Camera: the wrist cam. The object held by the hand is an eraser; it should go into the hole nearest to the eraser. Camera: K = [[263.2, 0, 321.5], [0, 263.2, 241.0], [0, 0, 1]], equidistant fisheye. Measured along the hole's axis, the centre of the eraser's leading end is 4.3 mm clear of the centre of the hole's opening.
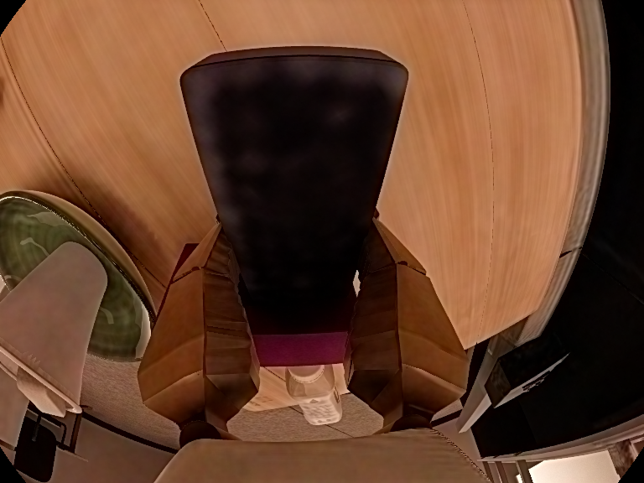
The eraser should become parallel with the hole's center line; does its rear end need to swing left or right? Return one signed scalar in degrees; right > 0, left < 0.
+4

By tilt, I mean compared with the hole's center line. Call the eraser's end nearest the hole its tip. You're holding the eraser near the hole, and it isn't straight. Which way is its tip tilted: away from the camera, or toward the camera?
away
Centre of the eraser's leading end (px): (299, 282)
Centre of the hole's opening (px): (245, 286)
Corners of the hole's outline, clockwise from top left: (202, 269), (294, 269), (296, 305), (192, 304)
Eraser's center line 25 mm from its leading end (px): (298, 258)
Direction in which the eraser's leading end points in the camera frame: [-0.04, 0.65, 0.76]
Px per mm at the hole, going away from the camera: 1.1
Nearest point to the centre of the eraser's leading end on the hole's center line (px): (244, 282)
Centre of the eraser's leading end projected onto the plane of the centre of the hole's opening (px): (299, 287)
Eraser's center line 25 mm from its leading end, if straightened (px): (300, 251)
